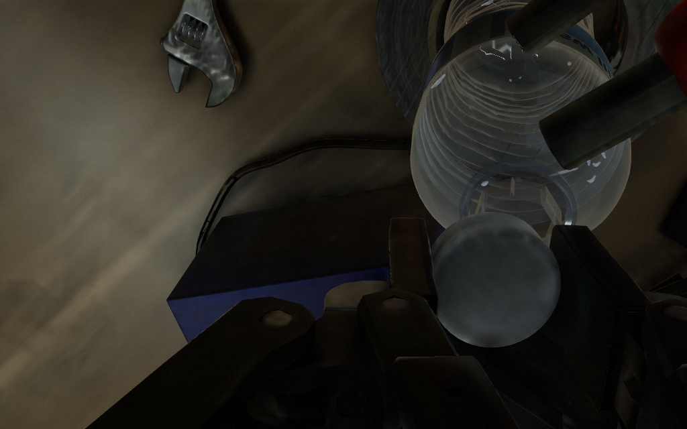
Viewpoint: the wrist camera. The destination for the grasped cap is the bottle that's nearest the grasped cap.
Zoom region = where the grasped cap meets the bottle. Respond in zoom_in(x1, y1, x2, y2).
zoom_in(357, 50, 687, 380)
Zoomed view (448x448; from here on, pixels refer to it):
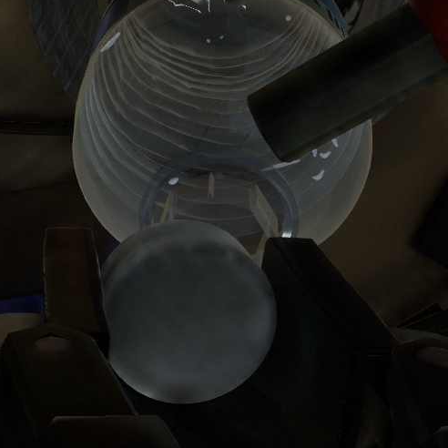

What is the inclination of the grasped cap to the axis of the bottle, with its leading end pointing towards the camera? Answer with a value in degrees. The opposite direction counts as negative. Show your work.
Leading end at (175, 299)
10 mm back along its center line: (187, 327)
If it were straight, that would be at (172, 336)
The difference has a component of 9.0 px towards the camera
At about 5.49 px/mm, that's 9.0 / 5.49 = 1.6 mm
Its back end leans asin(1.6 / 10) = 9° that way, so its leading end points away from the camera
Final answer: -9

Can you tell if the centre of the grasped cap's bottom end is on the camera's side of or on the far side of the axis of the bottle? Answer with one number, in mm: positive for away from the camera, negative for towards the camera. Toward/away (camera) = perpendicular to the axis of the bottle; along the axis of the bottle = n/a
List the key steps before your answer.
Leading end at (175, 299), bottle at (215, 244)
Gap along the axis ≈ 27.7 mm
Pushed straight on, it lands at (184, 212)
Its miss has a component of 29.4 px towards the camera
Scale that way ≈ 4.81 px/mm
Offset = 29.4 / 4.81 = 6.1 mm
Final answer: -6.1

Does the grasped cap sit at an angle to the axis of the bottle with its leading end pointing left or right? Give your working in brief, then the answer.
Leading end at (175, 299)
10 mm back along its center line: (187, 327)
If it were straight, that would be at (172, 336)
The difference has a component of 15.0 px right
At about 6.87 px/mm, that's 15.0 / 6.87 = 2.2 mm
Its back end leans asin(2.2 / 10) = 13° that way, so its leading end points left
Final answer: Left
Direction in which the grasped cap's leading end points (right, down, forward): [-0.01, -0.35, 0.94]
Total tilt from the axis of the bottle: 16°
